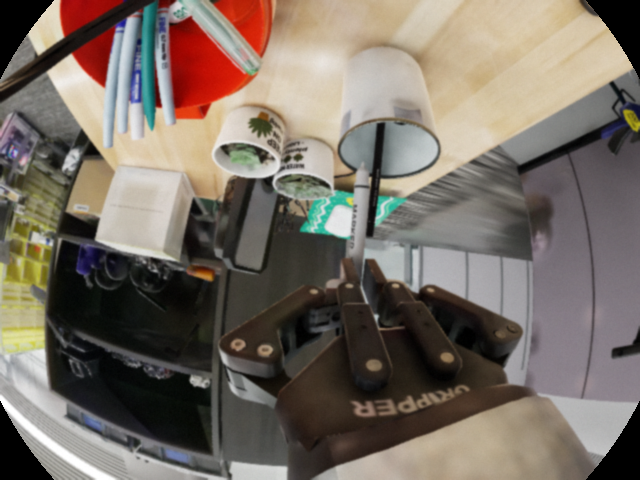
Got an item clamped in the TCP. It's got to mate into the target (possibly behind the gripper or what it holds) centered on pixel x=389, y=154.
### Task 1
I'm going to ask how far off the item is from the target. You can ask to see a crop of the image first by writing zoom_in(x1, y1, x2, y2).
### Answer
zoom_in(220, 0, 470, 250)
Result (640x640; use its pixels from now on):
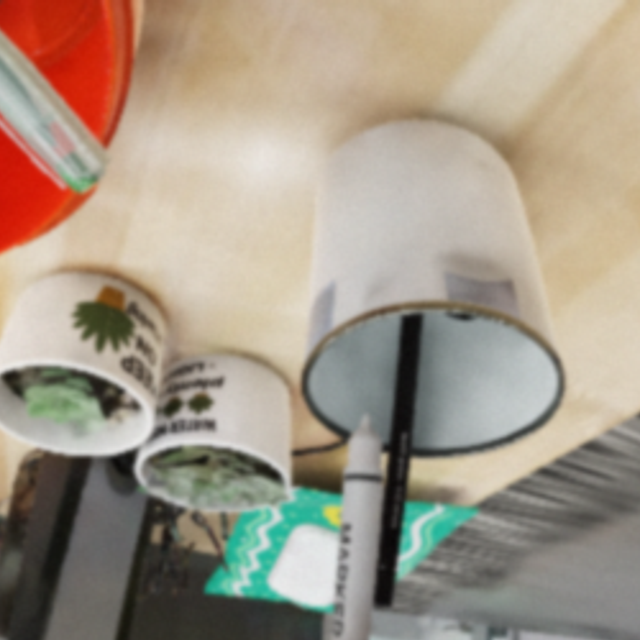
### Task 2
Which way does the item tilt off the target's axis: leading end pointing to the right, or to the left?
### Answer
right
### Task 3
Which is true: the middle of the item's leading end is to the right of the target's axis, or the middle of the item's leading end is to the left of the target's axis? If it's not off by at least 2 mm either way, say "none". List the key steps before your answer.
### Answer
Leading end at (366, 413), target at (434, 396)
Gap along the axis ≈ 9.2 mm
Pushed straight in, it lands at (366, 385)
Its miss has a component of 67.4 px to the left
Scale that way ≈ 3.63 px/mm
Offset = 67.4 / 3.63 = 18.6 mm
So: left
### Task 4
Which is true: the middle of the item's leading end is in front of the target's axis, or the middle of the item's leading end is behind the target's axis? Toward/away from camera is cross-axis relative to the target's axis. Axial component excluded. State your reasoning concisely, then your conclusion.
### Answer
Leading end at (366, 413), target at (434, 396)
Gap along the axis ≈ 9.2 mm
Pushed straight in, it lands at (366, 385)
Its miss has a component of 10.4 px toward the viewer
Scale that way ≈ 2.05 px/mm
Offset = 10.4 / 2.05 = 5.1 mm
So: in front
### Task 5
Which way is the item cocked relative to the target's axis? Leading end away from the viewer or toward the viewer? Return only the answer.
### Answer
toward
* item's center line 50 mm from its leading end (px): (355, 601)
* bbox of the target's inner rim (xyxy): [310, 312, 557, 457]
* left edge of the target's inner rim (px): (308, 397)
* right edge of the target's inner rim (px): (557, 400)
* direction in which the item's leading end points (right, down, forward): [0.06, -0.99, -0.12]
